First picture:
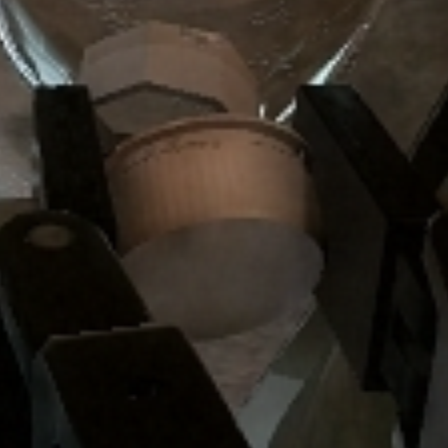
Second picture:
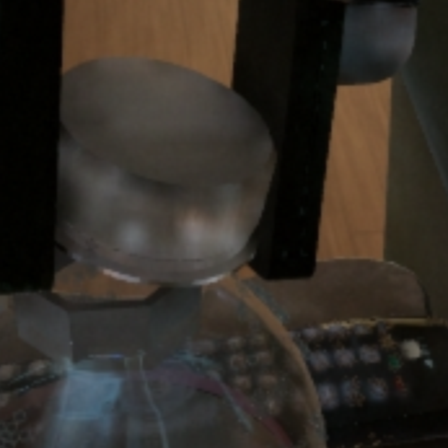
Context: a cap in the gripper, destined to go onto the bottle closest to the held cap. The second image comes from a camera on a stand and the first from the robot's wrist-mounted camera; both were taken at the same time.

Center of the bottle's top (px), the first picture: x=155, y=151
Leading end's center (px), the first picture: x=194, y=190
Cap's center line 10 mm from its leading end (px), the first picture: x=210, y=257
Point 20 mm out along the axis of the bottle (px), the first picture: x=143, y=276
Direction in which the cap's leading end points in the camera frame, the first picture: [-0.09, -0.78, 0.62]
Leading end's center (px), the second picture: x=146, y=207
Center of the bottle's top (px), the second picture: x=107, y=247
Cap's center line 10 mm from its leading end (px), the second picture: x=166, y=146
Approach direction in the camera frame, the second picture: [-0.17, 0.76, 0.62]
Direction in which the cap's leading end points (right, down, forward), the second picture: [-0.40, 0.75, 0.53]
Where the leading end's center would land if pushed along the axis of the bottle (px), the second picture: x=148, y=240
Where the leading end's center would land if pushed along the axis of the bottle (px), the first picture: x=196, y=156

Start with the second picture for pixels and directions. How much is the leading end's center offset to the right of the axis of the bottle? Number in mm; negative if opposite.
5.2

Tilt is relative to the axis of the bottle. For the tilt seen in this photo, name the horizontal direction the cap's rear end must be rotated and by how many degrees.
Left, 15°
